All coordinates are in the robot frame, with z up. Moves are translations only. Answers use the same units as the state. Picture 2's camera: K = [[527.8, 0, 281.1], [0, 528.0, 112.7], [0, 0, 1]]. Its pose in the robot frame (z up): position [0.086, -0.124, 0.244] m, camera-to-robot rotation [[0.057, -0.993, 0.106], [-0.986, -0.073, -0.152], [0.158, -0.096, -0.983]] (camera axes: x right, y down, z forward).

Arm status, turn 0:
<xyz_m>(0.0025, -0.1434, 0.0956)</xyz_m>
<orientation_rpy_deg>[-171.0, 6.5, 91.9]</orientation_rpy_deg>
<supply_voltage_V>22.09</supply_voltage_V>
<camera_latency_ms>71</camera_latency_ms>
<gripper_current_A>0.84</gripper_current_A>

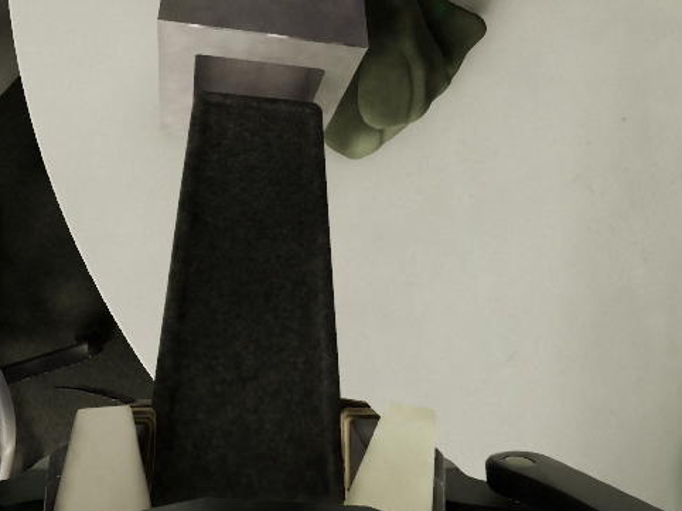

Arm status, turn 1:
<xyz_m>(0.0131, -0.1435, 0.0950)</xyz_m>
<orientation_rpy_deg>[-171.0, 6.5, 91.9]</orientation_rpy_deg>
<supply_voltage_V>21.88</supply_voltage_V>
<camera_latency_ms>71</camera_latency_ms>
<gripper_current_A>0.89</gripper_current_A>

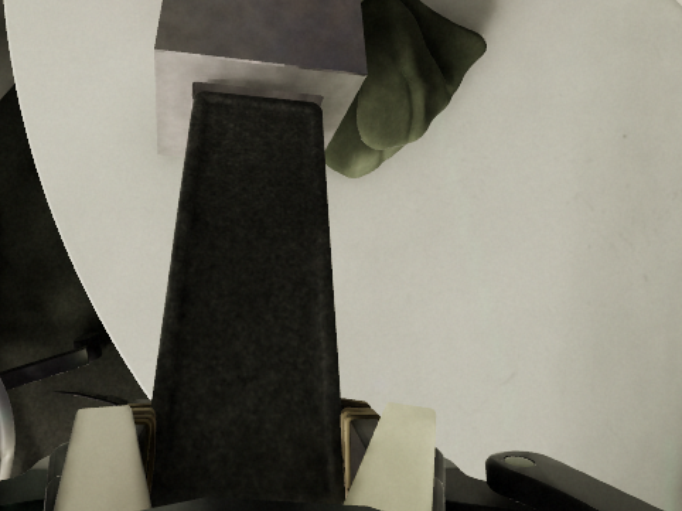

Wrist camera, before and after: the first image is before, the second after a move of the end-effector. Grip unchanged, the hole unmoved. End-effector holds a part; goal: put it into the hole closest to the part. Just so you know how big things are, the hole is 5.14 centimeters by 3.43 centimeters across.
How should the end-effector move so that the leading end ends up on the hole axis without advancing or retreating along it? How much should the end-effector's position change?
(-0.0014, 0.0001, -0.0030)
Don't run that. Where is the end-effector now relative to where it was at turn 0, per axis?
(0.0106, -0.0001, -0.0006)
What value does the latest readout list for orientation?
[-171.0, 6.5, 91.9]
